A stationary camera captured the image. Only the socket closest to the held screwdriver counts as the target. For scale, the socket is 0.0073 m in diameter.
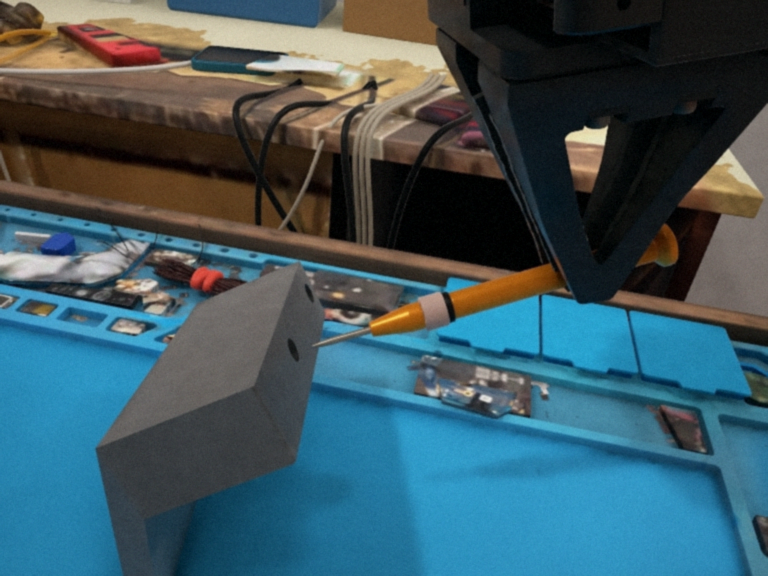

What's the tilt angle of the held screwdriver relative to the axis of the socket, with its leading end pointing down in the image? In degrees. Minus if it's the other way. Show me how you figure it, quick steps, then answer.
Leading end at [312, 346]
50 mm back along its center line: [473, 299]
If it were straight, that would be at [470, 283]
The difference has a component of 16.2 px down in the image
At about 3.44 px/mm, that's 16.2 / 3.44 = 4.7 mm
Its back end leans asin(4.7 / 50) = 5° that way, so its leading end points up in the image
=> -5

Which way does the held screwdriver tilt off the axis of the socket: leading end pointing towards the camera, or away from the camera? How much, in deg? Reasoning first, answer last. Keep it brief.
If it were straight, the held screwdriver would be seen about 75° from end-on
It's seen about 85° from end-on
Its back end leans 85 - 75 = 10° away from the camera, so its leading end points towards the camera
=> Towards, 10 degrees

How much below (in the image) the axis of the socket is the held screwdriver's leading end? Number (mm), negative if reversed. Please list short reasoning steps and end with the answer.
Leading end at [312, 346], socket at [293, 350]
Gap along the axis ≈ 4.7 mm
Pushed straight in, it lands at [297, 352]
Its miss has a component of 3.9 px down in the image
Scale that way ≈ 3.41 px/mm
Offset = 3.9 / 3.41 = 1.1 mm
=> 1.1

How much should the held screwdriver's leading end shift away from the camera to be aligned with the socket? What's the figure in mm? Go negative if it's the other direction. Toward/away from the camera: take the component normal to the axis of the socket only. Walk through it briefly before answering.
Leading end at [312, 346], socket at [293, 350]
Gap along the axis ≈ 4.7 mm
Pushed straight in, it lands at [297, 352]
Its miss has a component of 3.2 px away from the camera
Scale that way ≈ 0.99 px/mm
Offset = 3.2 / 0.99 = 3.2 mm
=> -3.2
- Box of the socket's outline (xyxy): [287, 338, 299, 361]
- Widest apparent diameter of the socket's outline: 25 px
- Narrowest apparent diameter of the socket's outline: 7 px
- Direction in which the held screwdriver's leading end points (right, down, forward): [-0.96, 0.28, -0.04]
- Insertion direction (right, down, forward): [-0.92, 0.37, 0.13]
